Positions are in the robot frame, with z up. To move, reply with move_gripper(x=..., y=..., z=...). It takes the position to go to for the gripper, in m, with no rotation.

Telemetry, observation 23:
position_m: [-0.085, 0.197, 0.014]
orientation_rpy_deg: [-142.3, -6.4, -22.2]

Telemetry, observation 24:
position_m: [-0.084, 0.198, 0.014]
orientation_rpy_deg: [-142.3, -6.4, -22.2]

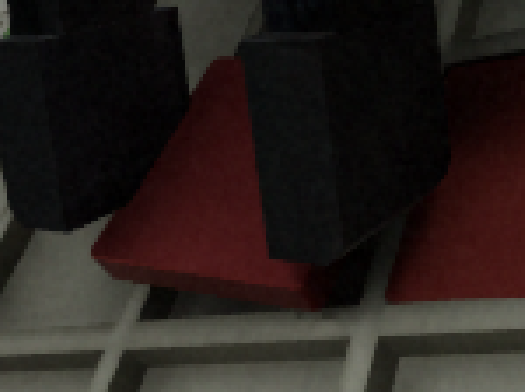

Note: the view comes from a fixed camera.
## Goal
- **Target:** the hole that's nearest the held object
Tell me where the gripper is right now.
[-0.084, 0.198, 0.014]
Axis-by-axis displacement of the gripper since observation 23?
[0.001, 0.001, 0.000]
